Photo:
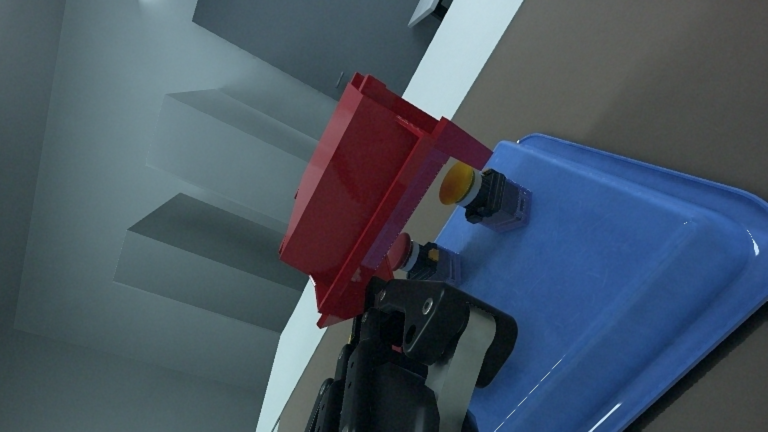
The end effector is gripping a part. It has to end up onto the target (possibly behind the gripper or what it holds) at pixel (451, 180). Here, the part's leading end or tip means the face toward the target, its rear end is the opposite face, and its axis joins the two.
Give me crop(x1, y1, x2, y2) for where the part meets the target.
crop(240, 40, 560, 360)
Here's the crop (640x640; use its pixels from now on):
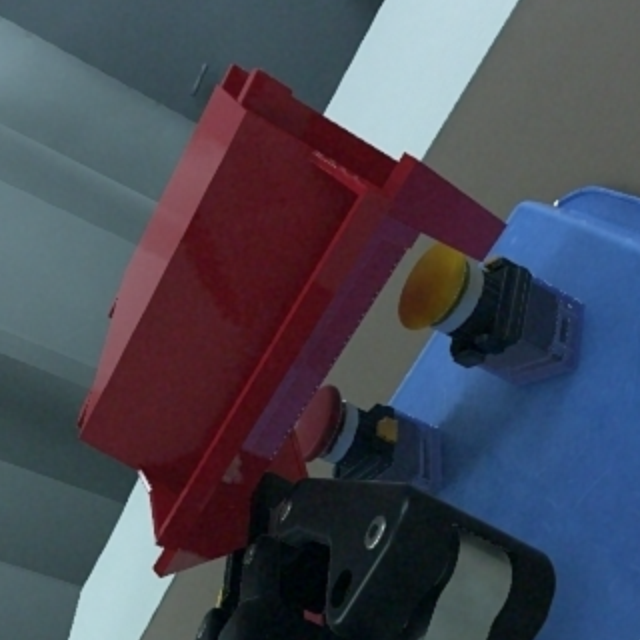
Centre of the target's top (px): (422, 280)
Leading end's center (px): (341, 306)
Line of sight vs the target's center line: 66°
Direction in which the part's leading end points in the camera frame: [0.86, 0.40, 0.33]
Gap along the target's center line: 26.6 mm
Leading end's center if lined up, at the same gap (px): (366, 251)
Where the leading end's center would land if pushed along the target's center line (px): (397, 334)
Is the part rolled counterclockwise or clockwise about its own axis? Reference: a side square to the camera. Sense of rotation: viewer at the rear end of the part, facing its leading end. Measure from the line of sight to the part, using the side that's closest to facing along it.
Clockwise
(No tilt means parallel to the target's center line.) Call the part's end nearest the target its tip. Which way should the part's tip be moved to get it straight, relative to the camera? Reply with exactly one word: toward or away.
toward
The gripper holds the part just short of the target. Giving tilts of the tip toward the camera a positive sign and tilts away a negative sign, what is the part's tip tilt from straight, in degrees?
-3°
